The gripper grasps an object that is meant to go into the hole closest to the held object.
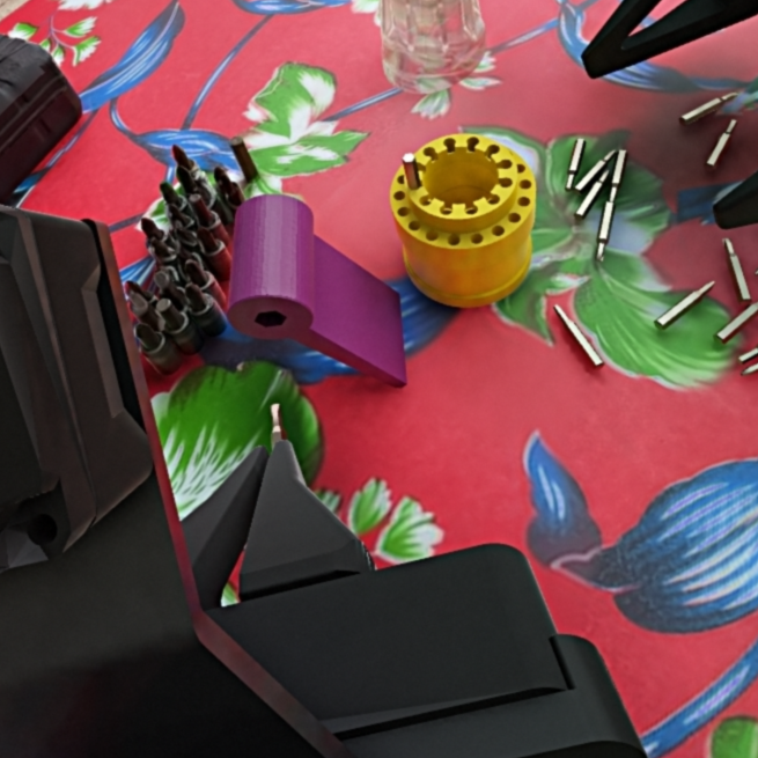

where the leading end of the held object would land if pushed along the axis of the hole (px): [278, 313]
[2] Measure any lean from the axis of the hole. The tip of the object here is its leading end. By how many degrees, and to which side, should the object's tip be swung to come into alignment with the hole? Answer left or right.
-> 8 degrees, right
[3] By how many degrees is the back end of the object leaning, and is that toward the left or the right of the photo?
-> 8°, toward the right.
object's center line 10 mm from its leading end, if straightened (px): [273, 439]
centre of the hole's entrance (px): [270, 319]
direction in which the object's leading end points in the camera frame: [-0.14, -0.74, 0.66]
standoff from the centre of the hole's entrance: 2.9 cm
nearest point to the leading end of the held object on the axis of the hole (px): [266, 409]
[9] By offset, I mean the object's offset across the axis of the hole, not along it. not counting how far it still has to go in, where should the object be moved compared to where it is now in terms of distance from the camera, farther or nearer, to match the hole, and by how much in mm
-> farther, 3 mm
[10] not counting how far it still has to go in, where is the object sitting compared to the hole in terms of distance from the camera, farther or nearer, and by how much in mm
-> nearer, 3 mm
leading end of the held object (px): [274, 404]
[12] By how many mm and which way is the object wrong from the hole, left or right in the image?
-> 2 mm right
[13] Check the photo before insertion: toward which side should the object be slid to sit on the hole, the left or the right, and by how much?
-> The left, 2 mm
